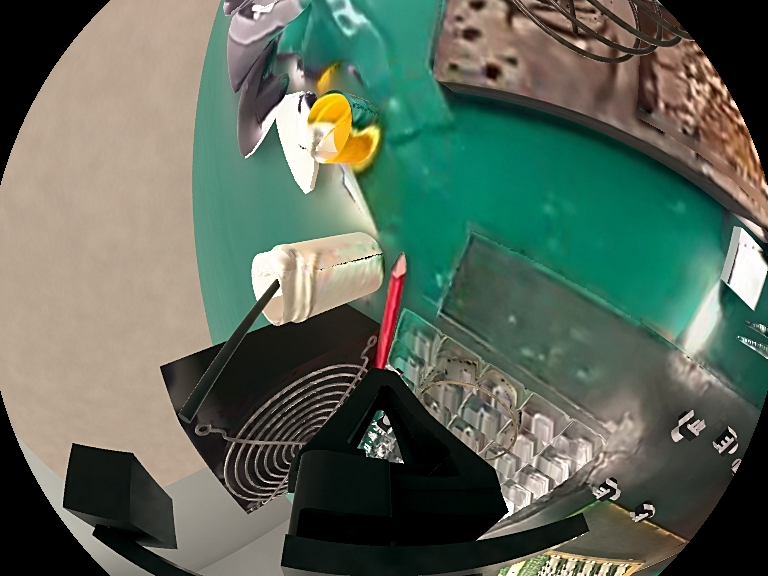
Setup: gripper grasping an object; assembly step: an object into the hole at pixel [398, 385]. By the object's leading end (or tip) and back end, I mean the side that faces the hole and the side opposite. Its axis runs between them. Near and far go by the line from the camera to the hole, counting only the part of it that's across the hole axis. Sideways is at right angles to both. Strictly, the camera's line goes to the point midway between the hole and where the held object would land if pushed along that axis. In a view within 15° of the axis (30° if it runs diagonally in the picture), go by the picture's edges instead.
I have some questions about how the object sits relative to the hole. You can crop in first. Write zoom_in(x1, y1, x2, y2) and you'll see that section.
zoom_in(330, 330, 440, 440)
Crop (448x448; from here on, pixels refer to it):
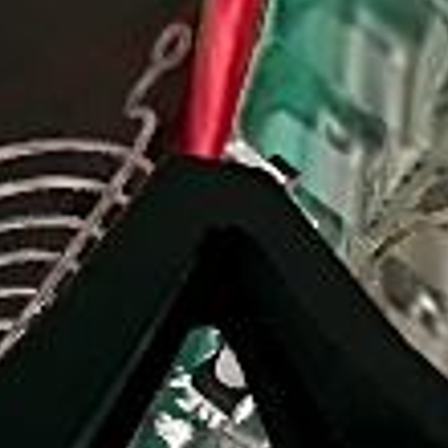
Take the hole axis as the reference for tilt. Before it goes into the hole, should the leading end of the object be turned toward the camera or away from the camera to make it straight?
toward
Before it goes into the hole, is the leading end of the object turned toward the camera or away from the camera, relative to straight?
away
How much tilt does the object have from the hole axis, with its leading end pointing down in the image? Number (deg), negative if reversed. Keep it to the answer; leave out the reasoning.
3
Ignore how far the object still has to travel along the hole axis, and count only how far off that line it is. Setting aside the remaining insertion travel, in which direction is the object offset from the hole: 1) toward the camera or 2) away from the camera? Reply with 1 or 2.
1
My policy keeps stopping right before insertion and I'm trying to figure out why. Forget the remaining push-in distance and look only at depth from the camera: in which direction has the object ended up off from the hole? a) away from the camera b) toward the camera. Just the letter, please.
b
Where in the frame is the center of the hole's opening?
(280, 224)
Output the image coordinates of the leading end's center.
(277, 188)
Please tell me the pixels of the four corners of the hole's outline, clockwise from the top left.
(234, 135), (362, 232), (325, 310), (207, 216)
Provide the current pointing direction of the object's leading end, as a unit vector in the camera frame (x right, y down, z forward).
[0.62, -0.13, 0.77]
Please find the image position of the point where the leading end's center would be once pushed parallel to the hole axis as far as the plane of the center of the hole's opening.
(294, 175)
